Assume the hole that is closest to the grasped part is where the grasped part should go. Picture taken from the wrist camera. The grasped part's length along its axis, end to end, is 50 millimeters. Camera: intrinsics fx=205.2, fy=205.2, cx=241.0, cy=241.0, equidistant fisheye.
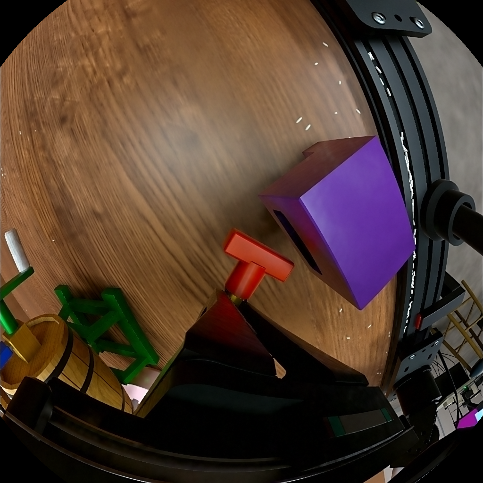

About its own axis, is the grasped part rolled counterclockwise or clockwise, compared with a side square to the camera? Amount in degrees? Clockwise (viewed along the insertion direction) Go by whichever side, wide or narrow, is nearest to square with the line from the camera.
clockwise, 22 deg
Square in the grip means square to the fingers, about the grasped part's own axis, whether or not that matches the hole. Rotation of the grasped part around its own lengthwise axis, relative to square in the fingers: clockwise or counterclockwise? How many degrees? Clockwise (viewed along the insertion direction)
0 deg
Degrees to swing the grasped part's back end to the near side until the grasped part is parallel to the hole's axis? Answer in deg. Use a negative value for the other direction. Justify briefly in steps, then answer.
If it were straight, the grasped part would be seen about 86° from end-on
It's seen about 96° from end-on
Its back end leans 96 - 86 = 10° to the far side, so its leading end points to the near side
=> 10
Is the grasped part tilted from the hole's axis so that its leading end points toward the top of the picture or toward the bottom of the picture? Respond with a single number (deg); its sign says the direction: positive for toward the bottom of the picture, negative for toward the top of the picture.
-19
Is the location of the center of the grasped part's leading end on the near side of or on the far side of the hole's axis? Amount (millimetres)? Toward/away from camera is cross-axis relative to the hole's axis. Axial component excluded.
Hard to tell from this view: probably between 6.0 mm to the far side and 16.0 mm to the far side. A closer look or another angle would help.
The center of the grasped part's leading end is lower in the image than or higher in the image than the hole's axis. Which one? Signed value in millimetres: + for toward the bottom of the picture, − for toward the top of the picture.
-9.8
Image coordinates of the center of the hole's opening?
(299, 243)
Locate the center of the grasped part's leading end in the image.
(264, 245)
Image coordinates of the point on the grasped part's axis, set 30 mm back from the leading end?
(235, 292)
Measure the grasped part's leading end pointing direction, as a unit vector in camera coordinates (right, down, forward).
[0.51, -0.85, -0.14]
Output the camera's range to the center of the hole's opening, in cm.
9.9 cm
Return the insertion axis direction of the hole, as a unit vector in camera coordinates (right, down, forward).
[0.78, -0.63, -0.01]
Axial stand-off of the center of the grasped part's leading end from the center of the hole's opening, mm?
12.8 mm
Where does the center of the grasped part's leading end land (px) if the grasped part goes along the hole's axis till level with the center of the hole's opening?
(283, 230)
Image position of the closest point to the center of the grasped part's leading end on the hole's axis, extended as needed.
(278, 260)
